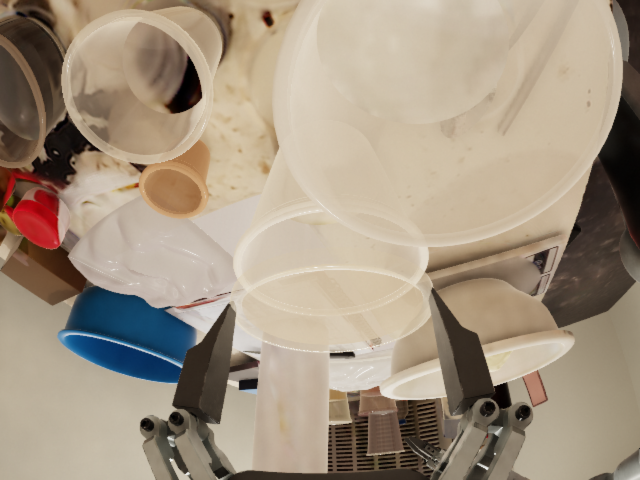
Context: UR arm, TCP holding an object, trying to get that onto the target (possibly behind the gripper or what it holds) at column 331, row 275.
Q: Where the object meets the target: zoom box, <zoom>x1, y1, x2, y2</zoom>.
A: <zoom>140, 90, 530, 480</zoom>
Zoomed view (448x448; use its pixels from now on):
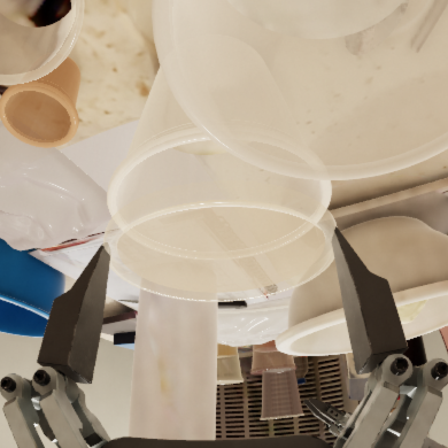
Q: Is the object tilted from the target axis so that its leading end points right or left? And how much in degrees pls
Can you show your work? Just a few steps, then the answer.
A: Leading end at (221, 250)
10 mm back along its center line: (221, 270)
If it were straight, that would be at (222, 270)
The difference has a component of 0.4 px left
At about 2.24 px/mm, that's 0.4 / 2.24 = 0.2 mm
Its tail end leans asin(0.2 / 10) = 1° that way, so its leading end points right
=> 1 degree right
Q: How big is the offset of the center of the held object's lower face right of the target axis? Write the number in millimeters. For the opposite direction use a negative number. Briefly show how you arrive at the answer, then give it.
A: Leading end at (221, 250), target at (220, 213)
Gap along the axis ≈ 20.0 mm
Pushed straight on, it lands at (219, 214)
Its miss has a component of 0.9 px left
Scale that way ≈ 2.05 px/mm
Offset = 0.9 / 2.05 = 0.4 mm
=> -0.4
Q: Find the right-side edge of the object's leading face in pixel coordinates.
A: (333, 244)
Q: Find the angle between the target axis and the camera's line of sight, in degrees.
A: 58
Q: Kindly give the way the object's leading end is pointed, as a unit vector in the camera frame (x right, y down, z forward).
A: [-0.01, -0.78, 0.63]
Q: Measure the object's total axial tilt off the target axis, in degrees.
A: 1
